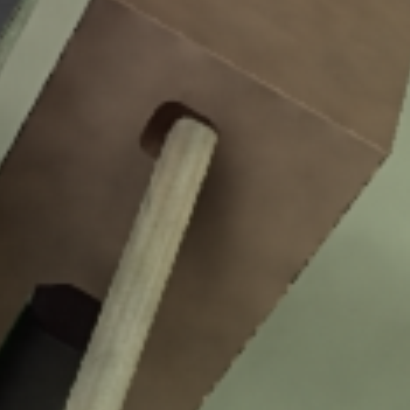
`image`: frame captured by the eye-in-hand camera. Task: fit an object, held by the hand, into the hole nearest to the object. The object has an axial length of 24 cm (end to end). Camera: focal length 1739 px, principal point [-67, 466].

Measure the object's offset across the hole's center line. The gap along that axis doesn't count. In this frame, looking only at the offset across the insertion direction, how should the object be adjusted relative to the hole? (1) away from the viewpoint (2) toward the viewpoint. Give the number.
1

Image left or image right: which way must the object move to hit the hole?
Image left

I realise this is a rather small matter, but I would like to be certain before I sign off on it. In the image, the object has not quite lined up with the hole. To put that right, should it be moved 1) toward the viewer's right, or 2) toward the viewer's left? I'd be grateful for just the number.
2

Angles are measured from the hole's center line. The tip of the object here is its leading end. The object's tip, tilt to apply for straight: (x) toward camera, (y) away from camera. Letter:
y

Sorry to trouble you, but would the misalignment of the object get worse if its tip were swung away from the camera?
No

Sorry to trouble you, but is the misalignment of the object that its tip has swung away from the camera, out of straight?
No
